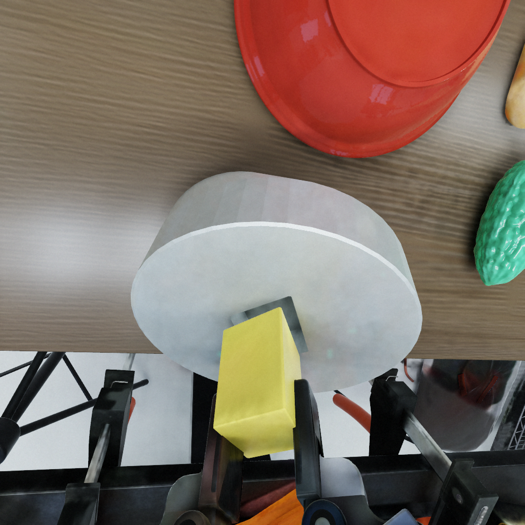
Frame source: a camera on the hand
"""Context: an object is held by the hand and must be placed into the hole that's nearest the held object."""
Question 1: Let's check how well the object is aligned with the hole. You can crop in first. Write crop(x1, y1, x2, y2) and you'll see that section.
crop(140, 250, 370, 480)
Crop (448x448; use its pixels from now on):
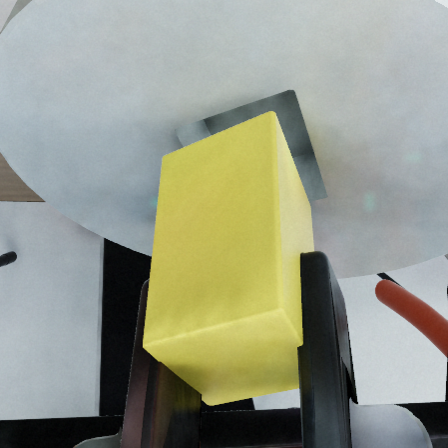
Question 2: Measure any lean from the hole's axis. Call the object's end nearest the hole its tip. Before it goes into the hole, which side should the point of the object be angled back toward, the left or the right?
It should be angled back toward the right.
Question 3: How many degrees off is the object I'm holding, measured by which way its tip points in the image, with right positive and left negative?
-6.3°
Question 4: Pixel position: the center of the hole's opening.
(254, 164)
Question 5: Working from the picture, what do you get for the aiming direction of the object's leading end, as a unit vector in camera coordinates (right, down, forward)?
[-0.01, -0.71, 0.71]
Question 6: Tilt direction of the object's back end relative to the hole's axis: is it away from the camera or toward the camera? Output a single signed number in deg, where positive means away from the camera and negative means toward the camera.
0.1
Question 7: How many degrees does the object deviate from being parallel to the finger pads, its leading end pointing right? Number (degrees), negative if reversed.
1.2
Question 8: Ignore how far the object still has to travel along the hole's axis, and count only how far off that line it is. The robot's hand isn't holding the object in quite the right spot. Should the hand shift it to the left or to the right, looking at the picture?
It should shift it to the right.
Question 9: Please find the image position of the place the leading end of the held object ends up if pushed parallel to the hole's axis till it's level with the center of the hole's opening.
(242, 164)
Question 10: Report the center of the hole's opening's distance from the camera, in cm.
14.6 cm
